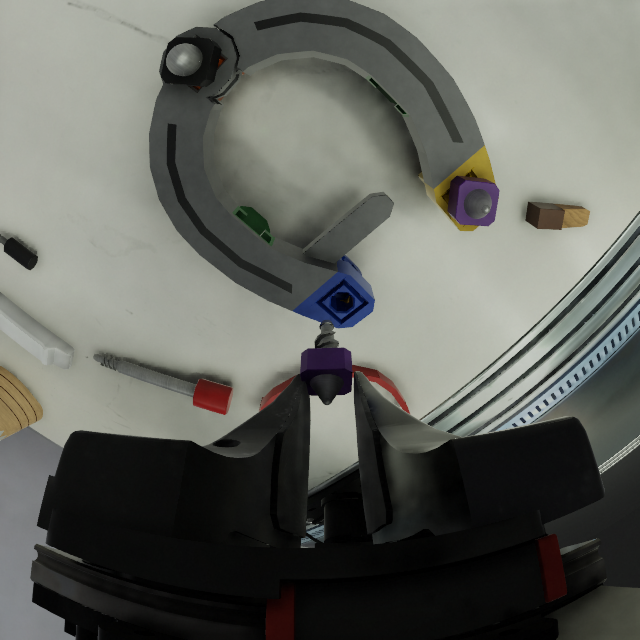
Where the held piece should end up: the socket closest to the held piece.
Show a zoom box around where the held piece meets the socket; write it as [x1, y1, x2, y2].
[270, 270, 400, 400]
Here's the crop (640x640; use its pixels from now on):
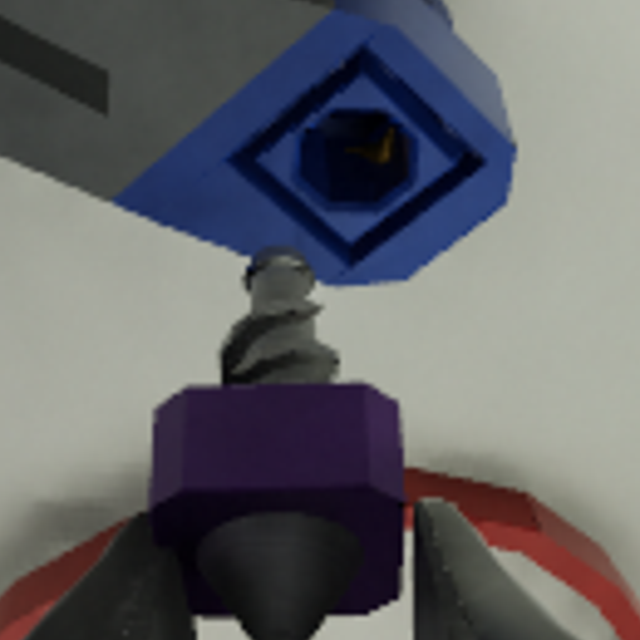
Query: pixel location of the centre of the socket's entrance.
(355, 161)
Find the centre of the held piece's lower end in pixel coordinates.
(278, 260)
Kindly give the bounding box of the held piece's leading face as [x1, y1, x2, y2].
[247, 238, 310, 281]
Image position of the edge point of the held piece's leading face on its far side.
(280, 281)
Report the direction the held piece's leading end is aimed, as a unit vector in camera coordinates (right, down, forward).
[0.01, -0.73, 0.68]
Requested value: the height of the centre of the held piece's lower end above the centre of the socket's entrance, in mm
18.2
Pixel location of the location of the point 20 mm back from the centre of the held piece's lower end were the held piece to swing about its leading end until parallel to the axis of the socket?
(281, 392)
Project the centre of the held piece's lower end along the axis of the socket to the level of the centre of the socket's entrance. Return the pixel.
(276, 161)
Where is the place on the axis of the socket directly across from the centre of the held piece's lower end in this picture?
(365, 260)
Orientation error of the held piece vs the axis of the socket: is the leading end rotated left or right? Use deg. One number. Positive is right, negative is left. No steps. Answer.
1
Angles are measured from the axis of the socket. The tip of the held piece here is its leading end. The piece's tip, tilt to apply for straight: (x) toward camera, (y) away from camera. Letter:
y
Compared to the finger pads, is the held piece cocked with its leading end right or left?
Right
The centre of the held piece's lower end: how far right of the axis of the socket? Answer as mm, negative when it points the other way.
-8.5
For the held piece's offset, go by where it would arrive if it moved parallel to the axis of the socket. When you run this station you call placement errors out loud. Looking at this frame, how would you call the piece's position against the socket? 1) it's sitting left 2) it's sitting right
1
